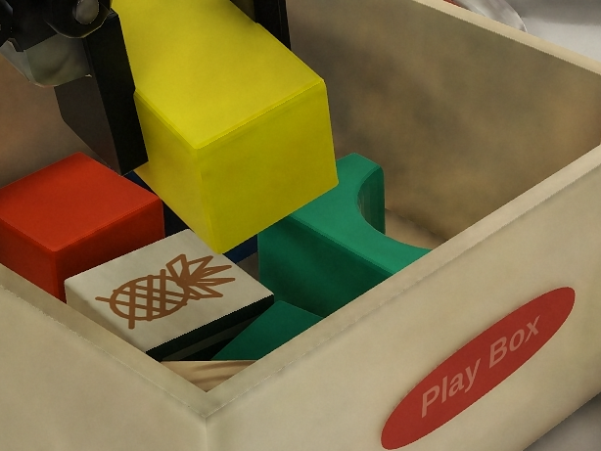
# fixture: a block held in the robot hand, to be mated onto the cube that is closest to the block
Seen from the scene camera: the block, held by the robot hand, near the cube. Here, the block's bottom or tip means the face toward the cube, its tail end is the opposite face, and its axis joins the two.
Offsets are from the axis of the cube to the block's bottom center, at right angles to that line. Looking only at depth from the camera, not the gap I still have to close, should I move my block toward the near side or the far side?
Toward the near side.

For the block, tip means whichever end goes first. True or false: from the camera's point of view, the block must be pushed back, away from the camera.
False

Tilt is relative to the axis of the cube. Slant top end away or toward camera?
away

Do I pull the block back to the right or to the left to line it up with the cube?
left

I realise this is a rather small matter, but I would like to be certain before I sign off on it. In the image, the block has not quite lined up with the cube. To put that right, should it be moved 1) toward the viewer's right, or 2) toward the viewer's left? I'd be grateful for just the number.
2

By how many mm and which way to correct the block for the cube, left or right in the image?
6.9 mm left

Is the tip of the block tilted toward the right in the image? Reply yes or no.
yes
